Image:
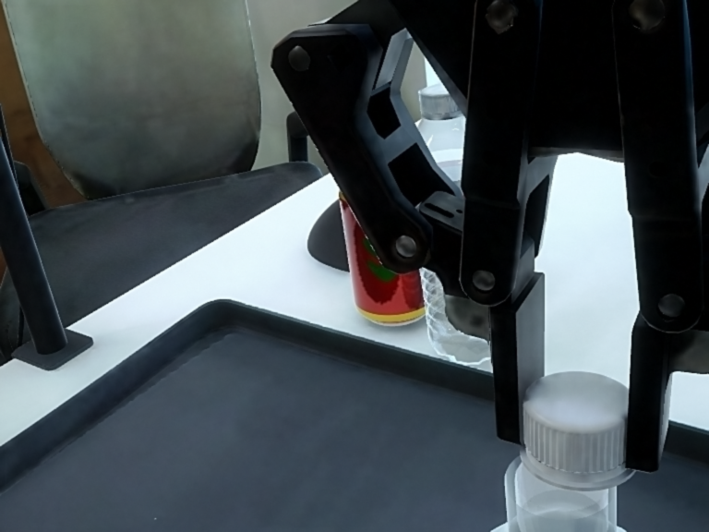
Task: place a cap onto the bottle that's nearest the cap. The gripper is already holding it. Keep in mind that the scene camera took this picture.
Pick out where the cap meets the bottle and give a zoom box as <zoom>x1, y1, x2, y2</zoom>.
<zoom>449, 272, 709, 532</zoom>
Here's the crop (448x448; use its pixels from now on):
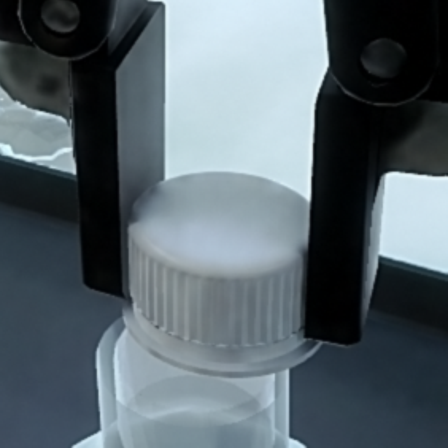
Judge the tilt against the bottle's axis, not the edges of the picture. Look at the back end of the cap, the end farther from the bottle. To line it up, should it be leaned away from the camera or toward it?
Toward it
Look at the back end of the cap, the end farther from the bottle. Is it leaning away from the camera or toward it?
Away
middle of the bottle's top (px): (193, 355)
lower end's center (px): (223, 317)
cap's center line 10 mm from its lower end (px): (223, 256)
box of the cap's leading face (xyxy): [122, 260, 327, 381]
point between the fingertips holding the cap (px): (230, 284)
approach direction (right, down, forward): [0.13, 0.88, 0.45]
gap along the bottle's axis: 7.2 mm
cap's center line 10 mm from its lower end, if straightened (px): (223, 259)
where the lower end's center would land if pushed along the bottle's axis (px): (223, 357)
